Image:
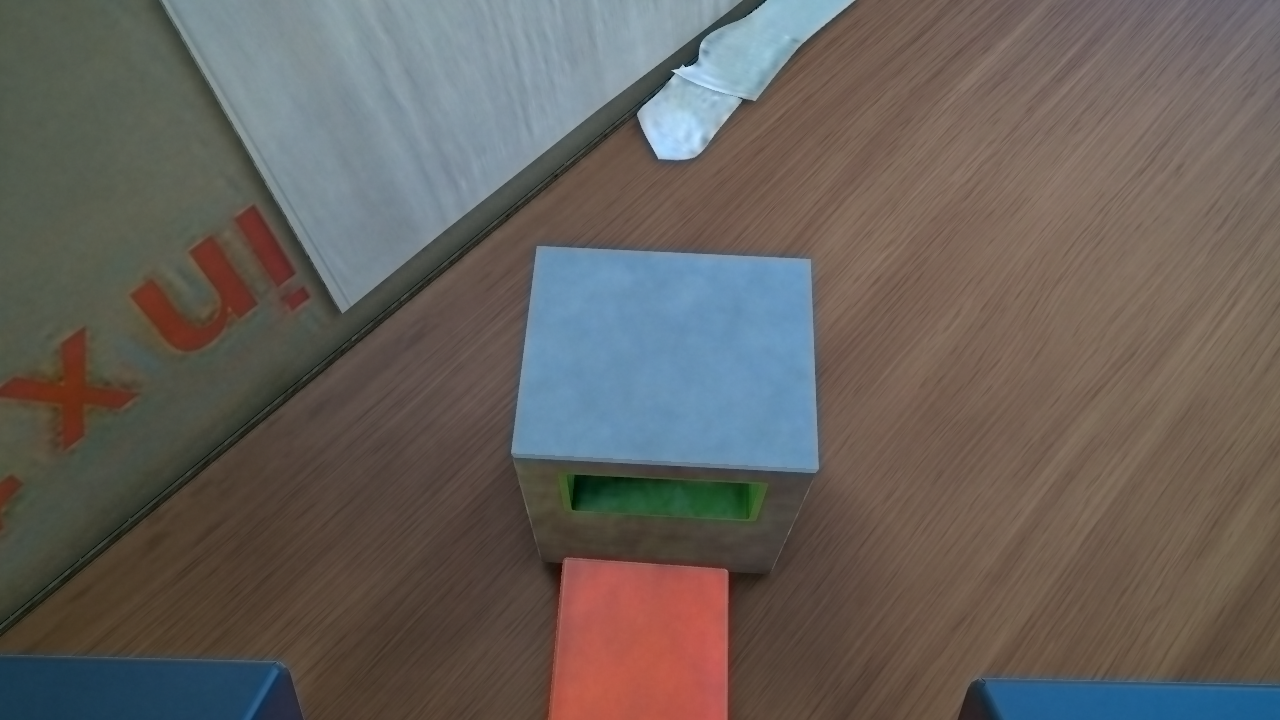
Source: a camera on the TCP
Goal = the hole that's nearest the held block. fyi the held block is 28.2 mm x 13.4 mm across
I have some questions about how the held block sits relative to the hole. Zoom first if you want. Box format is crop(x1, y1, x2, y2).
crop(530, 340, 910, 720)
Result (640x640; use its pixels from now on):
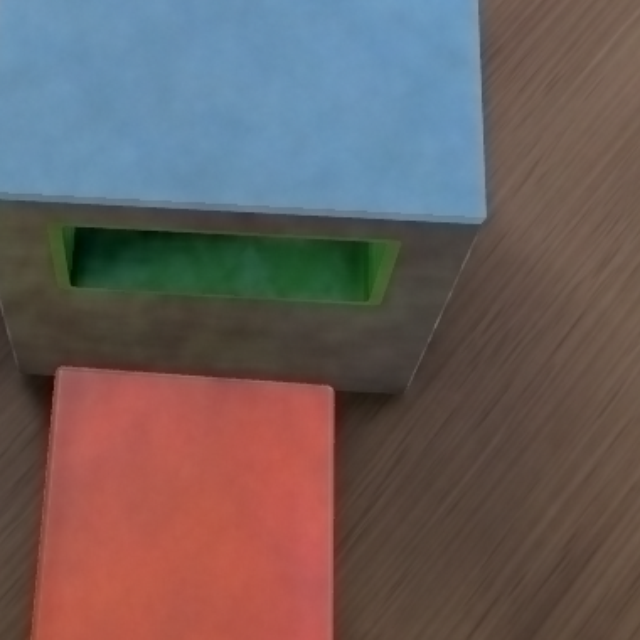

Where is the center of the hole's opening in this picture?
x=221, y=265

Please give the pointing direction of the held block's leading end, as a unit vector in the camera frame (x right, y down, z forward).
[0.05, -0.87, 0.49]

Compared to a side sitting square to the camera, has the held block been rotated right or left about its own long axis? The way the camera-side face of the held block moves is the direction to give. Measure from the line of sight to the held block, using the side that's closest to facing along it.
right

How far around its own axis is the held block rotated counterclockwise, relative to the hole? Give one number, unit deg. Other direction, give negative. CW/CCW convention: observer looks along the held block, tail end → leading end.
-4

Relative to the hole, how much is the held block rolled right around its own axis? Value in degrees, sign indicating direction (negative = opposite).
4

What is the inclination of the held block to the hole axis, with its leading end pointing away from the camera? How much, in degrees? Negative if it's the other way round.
1

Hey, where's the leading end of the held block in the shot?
x=190, y=393

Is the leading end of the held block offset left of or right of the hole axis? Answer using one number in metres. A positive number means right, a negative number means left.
-0.003

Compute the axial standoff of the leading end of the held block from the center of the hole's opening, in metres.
0.013 m

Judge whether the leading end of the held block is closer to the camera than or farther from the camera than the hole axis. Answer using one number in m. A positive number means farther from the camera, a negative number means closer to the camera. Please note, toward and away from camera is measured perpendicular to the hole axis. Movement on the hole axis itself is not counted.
0.003

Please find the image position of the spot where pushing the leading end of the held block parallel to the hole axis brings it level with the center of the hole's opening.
x=197, y=274

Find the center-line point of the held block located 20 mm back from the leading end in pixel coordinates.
x=181, y=593
